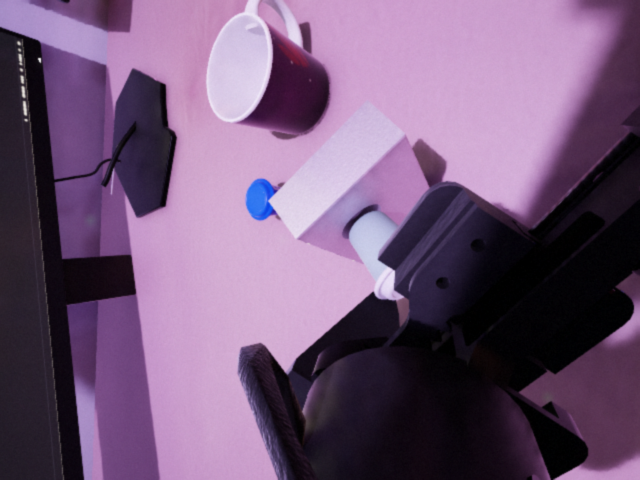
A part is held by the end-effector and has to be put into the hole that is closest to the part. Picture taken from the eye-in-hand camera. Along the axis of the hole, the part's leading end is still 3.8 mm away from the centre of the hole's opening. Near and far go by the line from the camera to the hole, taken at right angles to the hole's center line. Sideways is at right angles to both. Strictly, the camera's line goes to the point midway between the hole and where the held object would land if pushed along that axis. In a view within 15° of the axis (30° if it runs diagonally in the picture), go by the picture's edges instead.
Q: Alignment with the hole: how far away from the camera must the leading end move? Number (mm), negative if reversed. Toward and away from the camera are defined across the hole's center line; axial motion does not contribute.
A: 0
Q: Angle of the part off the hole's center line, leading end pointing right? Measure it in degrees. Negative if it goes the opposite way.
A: 0
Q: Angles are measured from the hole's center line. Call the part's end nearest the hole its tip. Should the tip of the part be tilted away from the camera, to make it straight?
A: No
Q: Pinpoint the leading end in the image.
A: (366, 226)
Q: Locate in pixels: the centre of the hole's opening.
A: (361, 222)
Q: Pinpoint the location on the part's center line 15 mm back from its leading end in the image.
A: (381, 244)
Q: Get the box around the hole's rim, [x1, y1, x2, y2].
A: [342, 204, 380, 238]
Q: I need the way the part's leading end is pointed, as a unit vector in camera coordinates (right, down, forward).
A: [-0.49, -0.67, 0.56]
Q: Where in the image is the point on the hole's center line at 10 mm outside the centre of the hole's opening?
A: (372, 234)
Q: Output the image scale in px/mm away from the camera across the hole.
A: 0.7
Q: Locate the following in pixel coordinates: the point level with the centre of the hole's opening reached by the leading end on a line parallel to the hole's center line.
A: (362, 221)
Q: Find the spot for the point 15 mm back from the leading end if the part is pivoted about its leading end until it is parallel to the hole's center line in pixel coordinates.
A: (382, 245)
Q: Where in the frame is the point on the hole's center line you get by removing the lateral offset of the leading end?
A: (365, 226)
